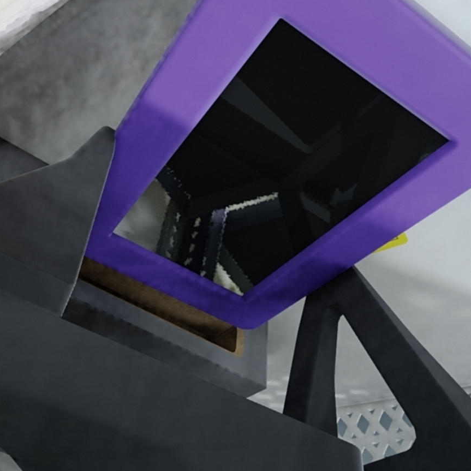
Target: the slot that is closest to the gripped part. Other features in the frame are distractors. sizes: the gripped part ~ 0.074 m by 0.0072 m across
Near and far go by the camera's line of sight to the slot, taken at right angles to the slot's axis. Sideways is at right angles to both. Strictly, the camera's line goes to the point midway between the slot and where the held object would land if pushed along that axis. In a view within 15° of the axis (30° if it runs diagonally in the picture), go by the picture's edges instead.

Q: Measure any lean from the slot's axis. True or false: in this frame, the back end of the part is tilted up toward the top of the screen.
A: True

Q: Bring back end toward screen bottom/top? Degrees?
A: Toward screen bottom, 2°
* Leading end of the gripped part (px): (158, 282)
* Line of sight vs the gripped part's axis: 41 degrees
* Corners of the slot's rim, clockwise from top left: (42, 226), (237, 326), (235, 354), (30, 254)
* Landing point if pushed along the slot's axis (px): (145, 293)
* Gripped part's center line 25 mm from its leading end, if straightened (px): (203, 243)
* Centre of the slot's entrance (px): (144, 294)

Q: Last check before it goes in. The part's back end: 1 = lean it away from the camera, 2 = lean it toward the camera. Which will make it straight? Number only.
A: 1
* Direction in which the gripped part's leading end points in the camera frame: [-0.52, 0.49, 0.70]
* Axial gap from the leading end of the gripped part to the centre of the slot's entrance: 8.1 mm

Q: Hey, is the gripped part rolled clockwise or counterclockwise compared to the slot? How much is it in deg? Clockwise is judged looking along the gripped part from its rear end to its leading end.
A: 0 degrees
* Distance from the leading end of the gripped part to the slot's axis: 0.5 mm
